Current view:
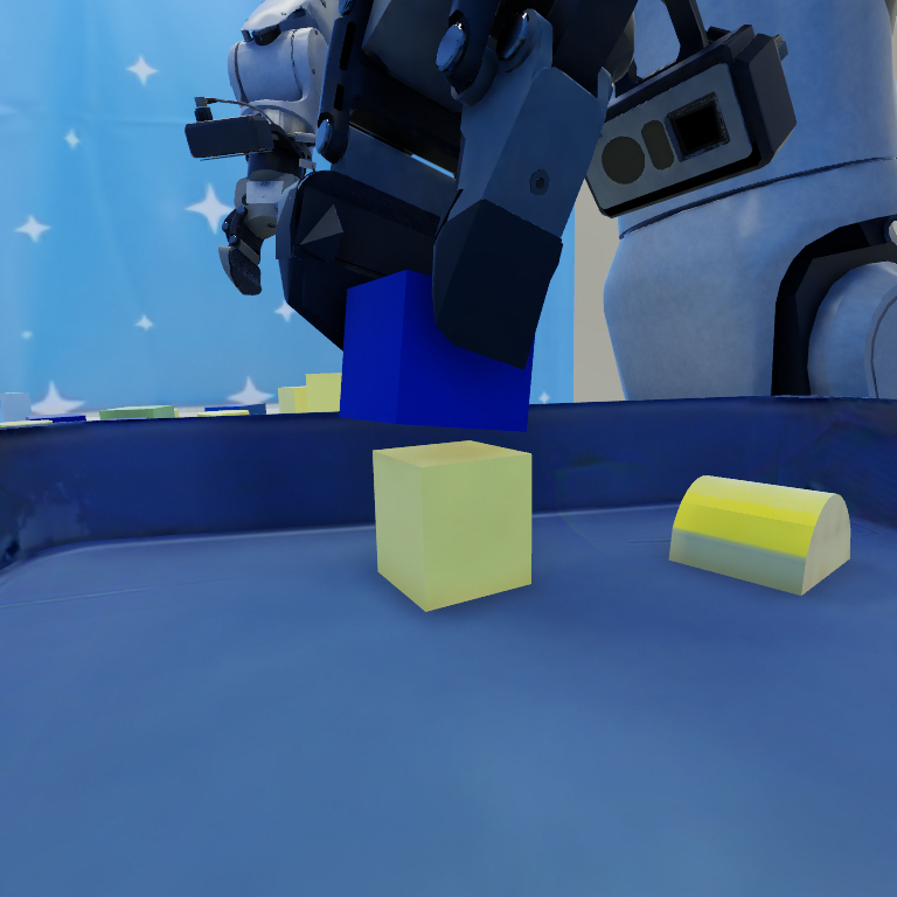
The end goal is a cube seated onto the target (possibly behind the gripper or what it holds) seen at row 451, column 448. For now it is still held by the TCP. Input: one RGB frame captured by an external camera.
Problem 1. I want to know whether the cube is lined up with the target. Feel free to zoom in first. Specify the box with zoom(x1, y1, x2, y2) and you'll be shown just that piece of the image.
zoom(280, 230, 640, 590)
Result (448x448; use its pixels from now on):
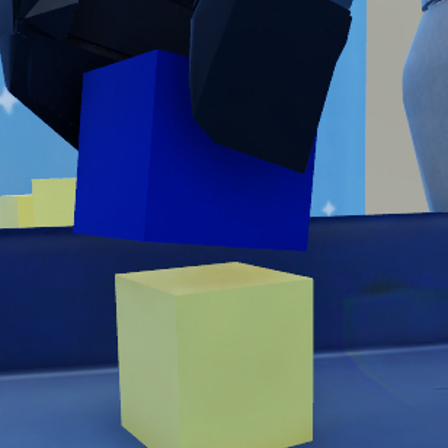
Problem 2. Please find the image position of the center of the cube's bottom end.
(189, 242)
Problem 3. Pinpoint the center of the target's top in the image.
(209, 275)
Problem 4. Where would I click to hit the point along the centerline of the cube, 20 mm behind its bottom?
(197, 135)
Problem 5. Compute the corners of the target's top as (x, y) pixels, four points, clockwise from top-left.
(113, 274), (235, 262), (314, 277), (174, 294)
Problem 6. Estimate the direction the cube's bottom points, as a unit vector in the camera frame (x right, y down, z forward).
[-0.08, 0.99, 0.06]
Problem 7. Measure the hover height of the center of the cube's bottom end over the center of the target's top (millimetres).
7 mm
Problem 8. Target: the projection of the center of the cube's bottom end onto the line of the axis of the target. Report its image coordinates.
(208, 241)
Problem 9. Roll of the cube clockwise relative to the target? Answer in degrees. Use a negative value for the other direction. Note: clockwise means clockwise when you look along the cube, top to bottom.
-6
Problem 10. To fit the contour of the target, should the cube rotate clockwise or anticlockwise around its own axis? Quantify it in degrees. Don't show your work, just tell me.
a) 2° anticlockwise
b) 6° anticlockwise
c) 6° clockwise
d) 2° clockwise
c
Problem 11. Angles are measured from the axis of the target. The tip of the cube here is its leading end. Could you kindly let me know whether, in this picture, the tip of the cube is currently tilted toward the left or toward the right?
The tip is tilted toward the left.
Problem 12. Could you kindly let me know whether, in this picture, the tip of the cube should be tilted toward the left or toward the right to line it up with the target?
The tip should be tilted toward the right.
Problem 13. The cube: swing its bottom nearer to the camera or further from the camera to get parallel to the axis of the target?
Further
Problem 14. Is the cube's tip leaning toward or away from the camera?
It's leaning toward the camera.
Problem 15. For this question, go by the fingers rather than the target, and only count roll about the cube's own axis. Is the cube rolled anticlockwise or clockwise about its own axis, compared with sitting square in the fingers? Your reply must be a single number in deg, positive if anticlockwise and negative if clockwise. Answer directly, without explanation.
0
